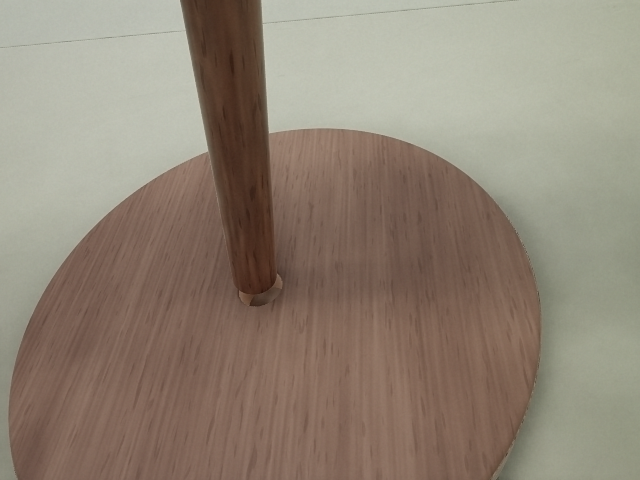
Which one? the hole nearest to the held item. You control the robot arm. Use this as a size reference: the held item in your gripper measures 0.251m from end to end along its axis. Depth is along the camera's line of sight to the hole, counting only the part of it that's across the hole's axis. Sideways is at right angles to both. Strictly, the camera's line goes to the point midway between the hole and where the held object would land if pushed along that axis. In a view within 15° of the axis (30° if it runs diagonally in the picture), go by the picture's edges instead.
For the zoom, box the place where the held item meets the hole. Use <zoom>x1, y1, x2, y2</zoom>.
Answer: <zoom>140, 140, 340, 340</zoom>
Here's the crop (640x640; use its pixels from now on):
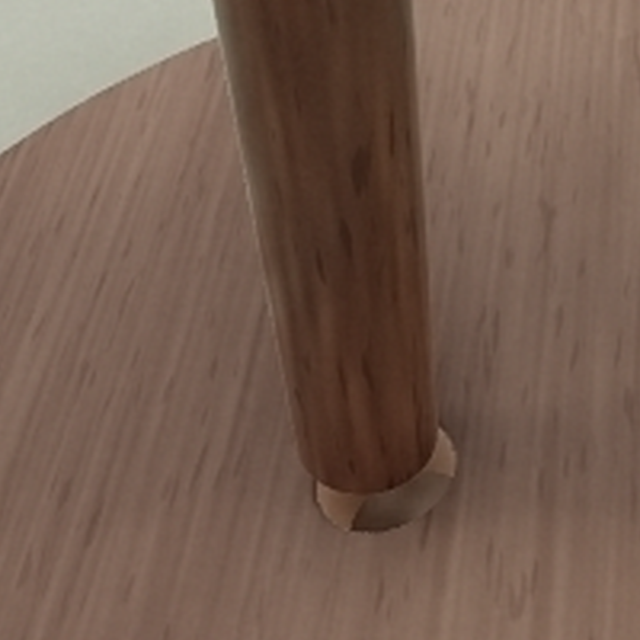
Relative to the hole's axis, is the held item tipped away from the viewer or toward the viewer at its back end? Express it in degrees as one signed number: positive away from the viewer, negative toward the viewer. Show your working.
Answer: If it were straight, the held item would be seen about 41° from end-on
It's seen about 35° from end-on
Its back end leans 41 - 35 = 6° toward the viewer, so its lower end points away from the viewer
Answer: -6
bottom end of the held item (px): (367, 439)
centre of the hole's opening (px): (383, 467)
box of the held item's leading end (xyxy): [296, 383, 438, 498]
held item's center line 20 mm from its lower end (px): (348, 285)
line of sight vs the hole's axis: 39°
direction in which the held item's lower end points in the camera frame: [-0.04, 0.64, 0.77]
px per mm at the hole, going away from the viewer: 8.8
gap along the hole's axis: 5.2 mm
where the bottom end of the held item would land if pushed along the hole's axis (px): (384, 473)
